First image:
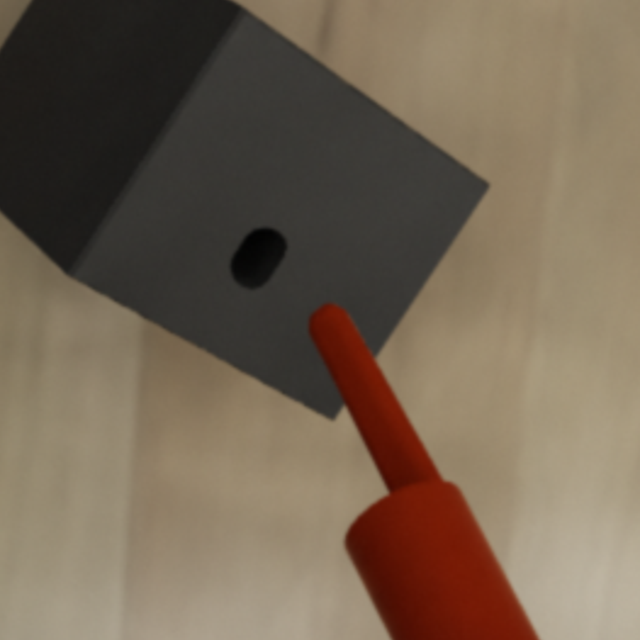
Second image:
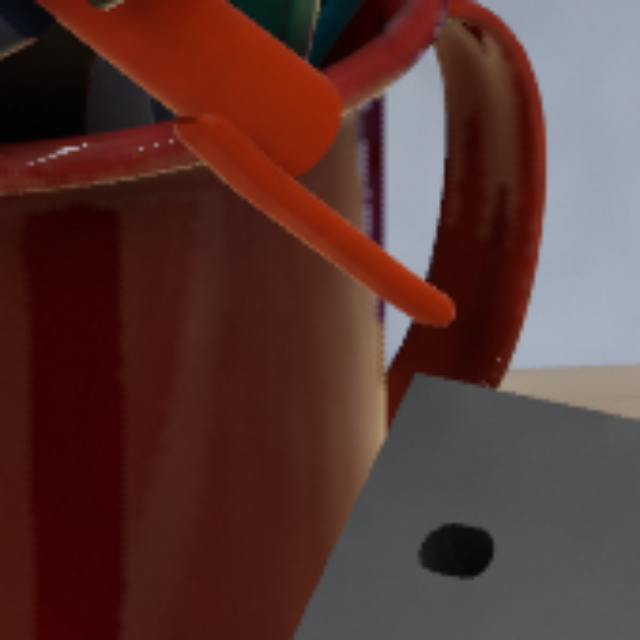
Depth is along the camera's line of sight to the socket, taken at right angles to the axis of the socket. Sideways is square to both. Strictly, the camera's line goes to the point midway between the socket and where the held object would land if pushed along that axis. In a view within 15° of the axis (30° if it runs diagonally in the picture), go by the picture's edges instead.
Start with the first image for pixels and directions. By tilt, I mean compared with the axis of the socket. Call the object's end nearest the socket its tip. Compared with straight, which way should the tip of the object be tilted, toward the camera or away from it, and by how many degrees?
Away from the camera, 15°
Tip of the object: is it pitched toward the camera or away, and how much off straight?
Toward, 15°
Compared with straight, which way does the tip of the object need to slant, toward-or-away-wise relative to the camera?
Away from the camera
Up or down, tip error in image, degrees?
Up 20°
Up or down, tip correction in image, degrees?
Down 20°
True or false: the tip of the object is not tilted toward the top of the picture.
False
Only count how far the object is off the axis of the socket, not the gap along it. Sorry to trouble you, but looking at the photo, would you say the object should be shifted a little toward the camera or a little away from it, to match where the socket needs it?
away
